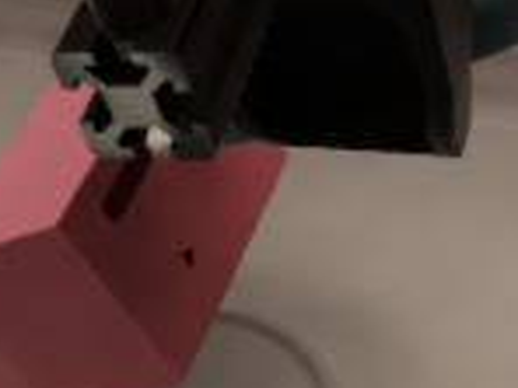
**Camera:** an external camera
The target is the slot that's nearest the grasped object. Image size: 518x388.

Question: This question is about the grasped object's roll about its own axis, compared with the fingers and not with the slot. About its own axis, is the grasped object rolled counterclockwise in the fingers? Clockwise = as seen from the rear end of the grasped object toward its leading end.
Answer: No
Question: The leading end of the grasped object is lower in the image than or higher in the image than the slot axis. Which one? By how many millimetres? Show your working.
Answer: Leading end at (155, 134), slot at (128, 180)
Gap along the axis ≈ 6.4 mm
Pushed straight in, it lands at (118, 147)
Its miss has a component of 34.8 px up in the image
Scale that way ≈ 8.05 px/mm
Offset = 34.8 / 8.05 = 4.3 mm
=> Higher, 4.3 mm
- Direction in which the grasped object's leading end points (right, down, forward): [-0.67, 0.37, 0.65]
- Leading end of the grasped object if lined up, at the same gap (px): (166, 168)
